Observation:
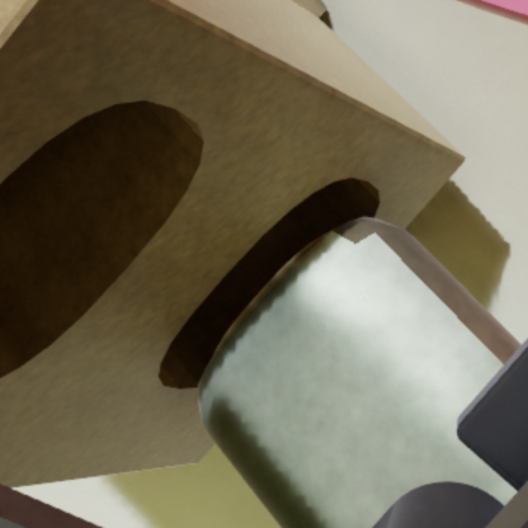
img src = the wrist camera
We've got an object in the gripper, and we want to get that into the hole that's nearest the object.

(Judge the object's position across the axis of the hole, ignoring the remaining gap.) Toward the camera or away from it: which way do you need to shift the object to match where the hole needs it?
Toward

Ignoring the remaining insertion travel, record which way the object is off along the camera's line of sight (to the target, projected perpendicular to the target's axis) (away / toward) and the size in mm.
Away, 4.3 mm

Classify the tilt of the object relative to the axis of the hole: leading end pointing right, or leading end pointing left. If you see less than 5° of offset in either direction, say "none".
none
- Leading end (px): [283, 299]
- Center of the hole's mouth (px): [272, 286]
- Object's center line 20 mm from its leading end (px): [359, 386]
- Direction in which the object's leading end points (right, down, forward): [-0.65, -0.63, 0.43]
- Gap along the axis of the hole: 1.1 mm
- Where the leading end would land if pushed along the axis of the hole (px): [278, 295]
